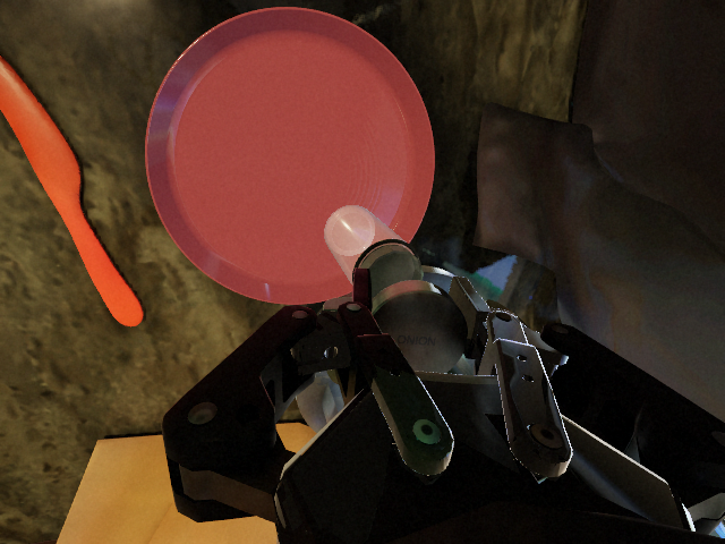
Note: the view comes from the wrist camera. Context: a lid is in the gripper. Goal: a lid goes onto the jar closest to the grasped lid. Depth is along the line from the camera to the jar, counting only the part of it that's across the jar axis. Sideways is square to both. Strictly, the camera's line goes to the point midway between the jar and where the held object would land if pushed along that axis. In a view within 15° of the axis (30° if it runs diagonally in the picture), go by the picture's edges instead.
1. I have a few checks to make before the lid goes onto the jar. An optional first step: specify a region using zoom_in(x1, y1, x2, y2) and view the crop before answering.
zoom_in(280, 160, 510, 390)
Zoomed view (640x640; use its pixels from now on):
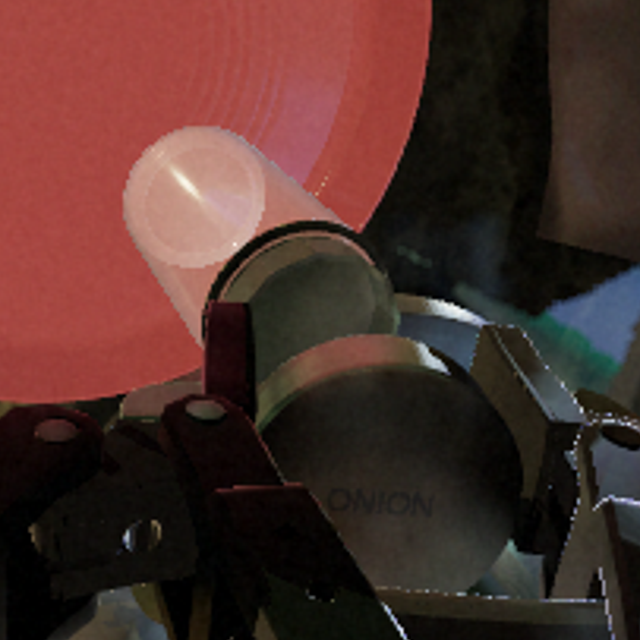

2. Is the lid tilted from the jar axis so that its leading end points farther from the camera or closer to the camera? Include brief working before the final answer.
Leading end at (365, 461)
10 mm back along its center line: (376, 492)
If it were straight, that would be at (394, 498)
The difference has a component of 13.3 px closer to the camera
At about 4.78 px/mm, that's 13.3 / 4.78 = 2.8 mm
Its back end leans asin(2.8 / 10) = 16° that way, so its leading end points farther from the camera
Final answer: Farther

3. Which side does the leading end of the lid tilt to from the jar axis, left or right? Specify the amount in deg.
Right, 8°

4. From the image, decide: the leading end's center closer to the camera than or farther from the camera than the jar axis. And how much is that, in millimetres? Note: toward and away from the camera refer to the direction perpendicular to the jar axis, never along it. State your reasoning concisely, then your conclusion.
Leading end at (365, 461), jar at (317, 336)
Gap along the axis ≈ 45.9 mm
Pushed straight on, it lands at (266, 334)
Its miss has a component of 33.9 px closer to the camera
Scale that way ≈ 4.04 px/mm
Offset = 33.9 / 4.04 = 8.4 mm
Final answer: Closer, 8.4 mm

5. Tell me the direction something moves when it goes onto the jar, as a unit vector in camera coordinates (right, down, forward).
[-0.31, -0.42, 0.85]

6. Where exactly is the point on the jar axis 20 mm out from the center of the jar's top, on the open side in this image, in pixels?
(358, 384)

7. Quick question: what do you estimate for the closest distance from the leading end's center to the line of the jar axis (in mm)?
11.3 mm
